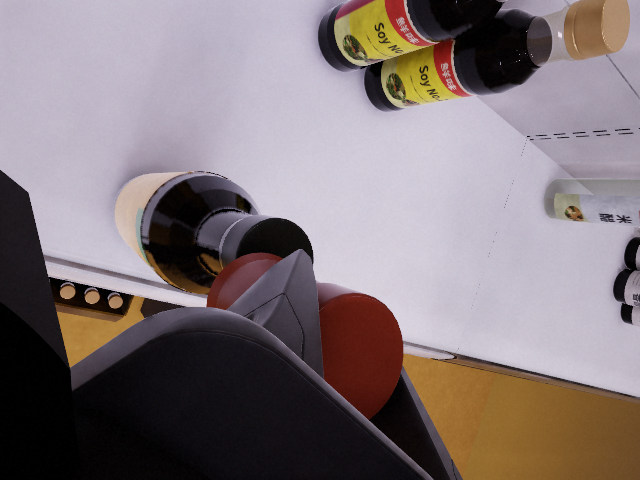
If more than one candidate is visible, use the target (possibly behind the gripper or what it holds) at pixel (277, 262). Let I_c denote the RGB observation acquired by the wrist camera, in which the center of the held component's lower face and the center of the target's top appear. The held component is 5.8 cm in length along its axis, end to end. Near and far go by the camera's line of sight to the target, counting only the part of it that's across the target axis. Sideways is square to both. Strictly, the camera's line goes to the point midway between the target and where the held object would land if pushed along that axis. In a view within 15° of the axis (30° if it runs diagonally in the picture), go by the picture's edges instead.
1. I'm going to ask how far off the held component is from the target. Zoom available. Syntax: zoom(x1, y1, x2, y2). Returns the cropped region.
zoom(110, 180, 410, 480)
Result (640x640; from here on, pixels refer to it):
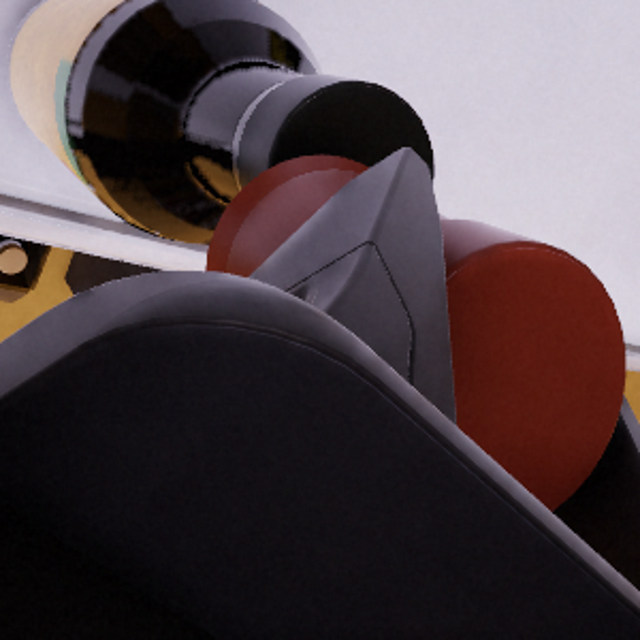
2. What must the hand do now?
Swing the held component's back end 3° to the far side, pivoting on its leading end. Shift the held component 17 mm toward the top of the picture and 2 mm to the far side. Then slide it straight on.
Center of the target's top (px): (356,176)
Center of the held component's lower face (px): (320,271)
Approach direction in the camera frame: [-0.53, -0.14, 0.84]
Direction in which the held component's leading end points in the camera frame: [-0.50, -0.10, 0.86]
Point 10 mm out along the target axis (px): (382,187)
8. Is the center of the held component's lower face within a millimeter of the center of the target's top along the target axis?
No
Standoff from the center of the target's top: 8 mm
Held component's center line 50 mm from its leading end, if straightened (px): (493,391)
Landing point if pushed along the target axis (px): (300,258)
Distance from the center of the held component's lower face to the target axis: 17 mm
